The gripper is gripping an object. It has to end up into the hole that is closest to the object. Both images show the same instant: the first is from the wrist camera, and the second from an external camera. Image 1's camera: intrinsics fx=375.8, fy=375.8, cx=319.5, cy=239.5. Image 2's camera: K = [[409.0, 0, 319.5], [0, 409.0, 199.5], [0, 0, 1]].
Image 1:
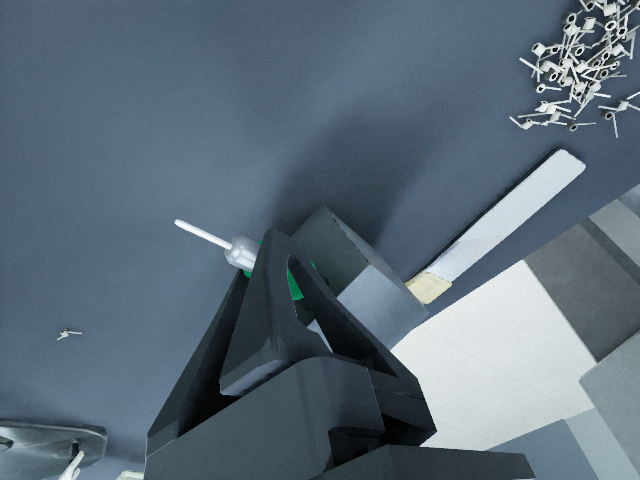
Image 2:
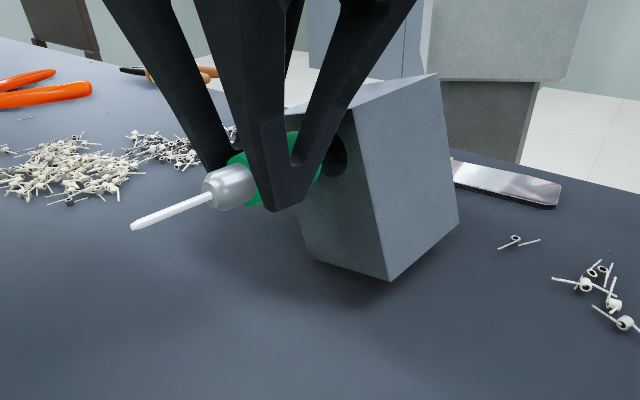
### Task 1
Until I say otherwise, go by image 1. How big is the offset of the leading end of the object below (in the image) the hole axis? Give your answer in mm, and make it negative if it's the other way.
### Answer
-1.7
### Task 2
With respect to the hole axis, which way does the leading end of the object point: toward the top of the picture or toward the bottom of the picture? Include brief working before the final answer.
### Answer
Leading end at (303, 281)
50 mm back along its center line: (205, 235)
If it were straight, that would be at (213, 220)
The difference has a component of 16.5 px toward the bottom of the picture
At about 2.68 px/mm, that's 16.5 / 2.68 = 6.2 mm
Its tail end leans asin(6.2 / 50) = 7° that way, so its leading end points toward the top of the picture
So: up
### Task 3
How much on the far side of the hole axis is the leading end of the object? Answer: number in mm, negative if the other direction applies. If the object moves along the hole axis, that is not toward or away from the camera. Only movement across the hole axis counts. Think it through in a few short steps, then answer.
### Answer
Image 1: leading end at (303, 281), hole at (312, 291)
Image 2: leading end at (302, 157), hole at (326, 152)
Let g be the gap along the axis, d the offset away from image 1's camera, and s the offset downward in image 1
s ≈ -1.7 mm
In image 1 it looks 6.2 mm out along the axis: 0.8 g + 0.6 d = 6.2
In image 2 it looks -2.0 mm across the axis (down is positive): 1.0 d - 0.02 s = -2.0
Solving: g = 9.3 mm, d = -2.0 mm
So: -2.0
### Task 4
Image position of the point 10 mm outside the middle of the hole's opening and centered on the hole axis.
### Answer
(298, 282)
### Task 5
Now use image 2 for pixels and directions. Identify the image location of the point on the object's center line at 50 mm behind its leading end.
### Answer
(175, 209)
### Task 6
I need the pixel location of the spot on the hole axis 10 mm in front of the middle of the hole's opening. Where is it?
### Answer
(306, 161)
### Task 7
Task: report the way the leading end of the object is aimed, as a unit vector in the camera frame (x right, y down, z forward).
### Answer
[0.64, -0.35, 0.68]
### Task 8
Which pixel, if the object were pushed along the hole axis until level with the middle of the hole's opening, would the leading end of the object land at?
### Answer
(321, 148)
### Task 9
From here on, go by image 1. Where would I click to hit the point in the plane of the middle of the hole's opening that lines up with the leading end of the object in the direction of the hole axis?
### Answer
(317, 290)
